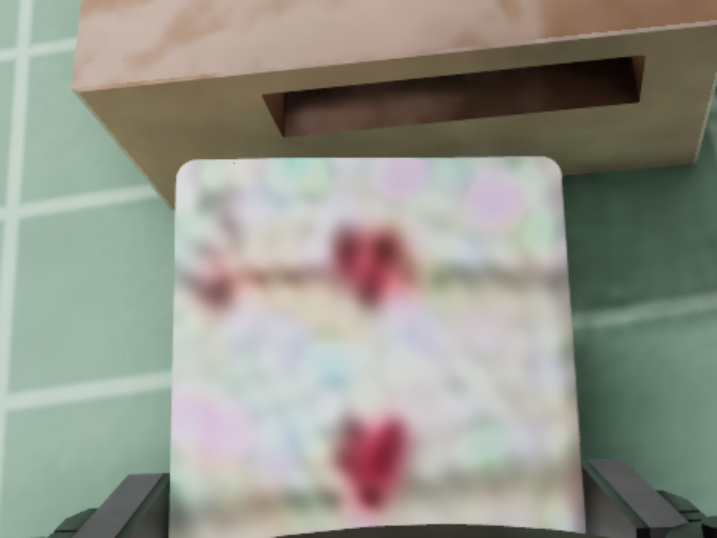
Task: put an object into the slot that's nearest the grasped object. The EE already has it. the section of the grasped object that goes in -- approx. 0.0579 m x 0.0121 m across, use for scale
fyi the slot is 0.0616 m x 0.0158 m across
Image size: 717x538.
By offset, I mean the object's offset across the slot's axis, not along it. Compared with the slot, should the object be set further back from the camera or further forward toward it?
Further back
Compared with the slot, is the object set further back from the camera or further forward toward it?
Further forward
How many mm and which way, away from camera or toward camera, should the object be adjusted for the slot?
5.4 mm away from the camera.
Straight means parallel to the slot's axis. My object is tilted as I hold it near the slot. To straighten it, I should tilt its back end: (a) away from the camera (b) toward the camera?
b
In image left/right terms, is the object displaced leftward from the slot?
Yes
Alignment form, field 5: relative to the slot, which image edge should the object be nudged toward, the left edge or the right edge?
Right edge
